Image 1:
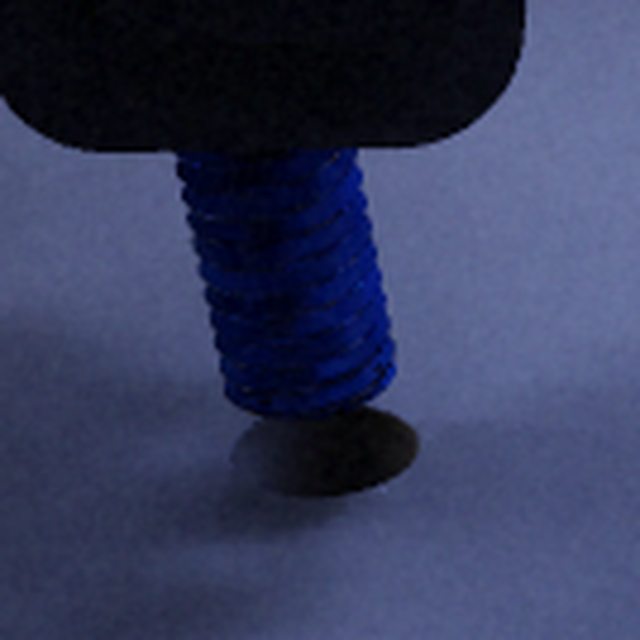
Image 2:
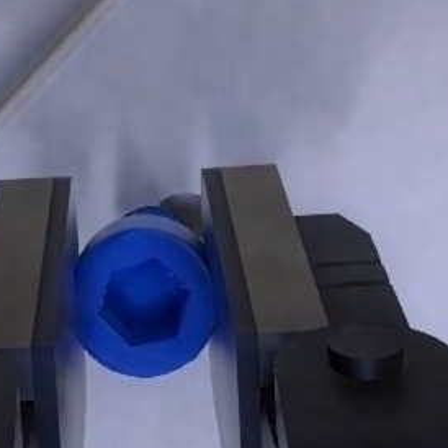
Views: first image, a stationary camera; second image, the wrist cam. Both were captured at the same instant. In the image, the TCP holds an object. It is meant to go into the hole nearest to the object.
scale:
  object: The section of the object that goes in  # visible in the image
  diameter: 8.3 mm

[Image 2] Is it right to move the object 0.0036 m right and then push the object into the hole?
No. Tilt the object's back end 6° away from the camera, pivoting on its leading end. Then make that move, and guide it straight in.
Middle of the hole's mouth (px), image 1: (324, 447)
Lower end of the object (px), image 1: (312, 382)
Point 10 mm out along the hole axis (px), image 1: (311, 265)
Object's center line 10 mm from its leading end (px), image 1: (273, 194)
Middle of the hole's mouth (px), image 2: (187, 235)
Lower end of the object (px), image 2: (151, 246)
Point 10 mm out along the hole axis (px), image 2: (186, 264)
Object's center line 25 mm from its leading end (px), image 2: (142, 297)
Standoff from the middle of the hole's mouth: 0.0056 m
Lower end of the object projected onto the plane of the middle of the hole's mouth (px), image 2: (152, 230)
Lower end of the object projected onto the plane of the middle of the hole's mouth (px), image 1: (320, 485)
